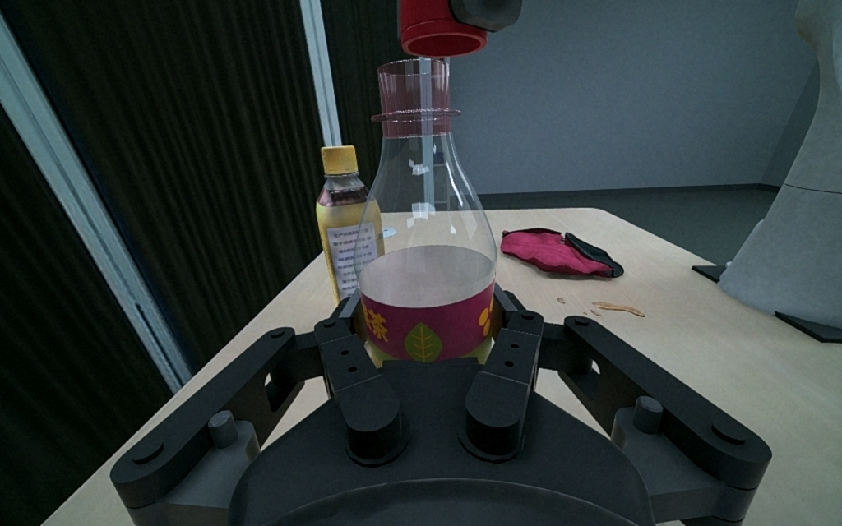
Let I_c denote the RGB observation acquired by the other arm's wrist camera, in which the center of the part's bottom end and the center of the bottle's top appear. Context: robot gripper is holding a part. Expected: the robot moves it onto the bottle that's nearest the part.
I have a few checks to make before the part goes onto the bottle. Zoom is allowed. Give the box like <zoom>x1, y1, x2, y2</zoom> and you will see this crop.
<zoom>330, 0, 580, 250</zoom>
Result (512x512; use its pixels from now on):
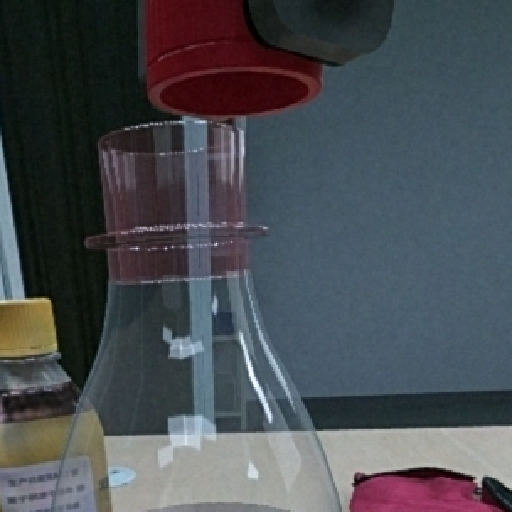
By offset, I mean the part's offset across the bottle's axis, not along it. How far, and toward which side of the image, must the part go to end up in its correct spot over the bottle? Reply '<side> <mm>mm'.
left 10.7mm
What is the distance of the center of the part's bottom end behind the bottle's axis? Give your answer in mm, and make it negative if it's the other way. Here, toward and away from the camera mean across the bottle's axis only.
4.1
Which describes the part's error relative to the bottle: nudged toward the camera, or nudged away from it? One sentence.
It's nudged away from the camera.
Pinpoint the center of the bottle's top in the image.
(171, 138)
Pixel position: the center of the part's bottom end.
(233, 95)
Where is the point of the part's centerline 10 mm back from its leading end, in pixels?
(234, 19)
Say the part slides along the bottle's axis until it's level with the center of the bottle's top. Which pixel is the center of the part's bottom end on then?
(233, 139)
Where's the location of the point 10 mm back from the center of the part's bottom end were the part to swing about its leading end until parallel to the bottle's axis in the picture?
(232, 19)
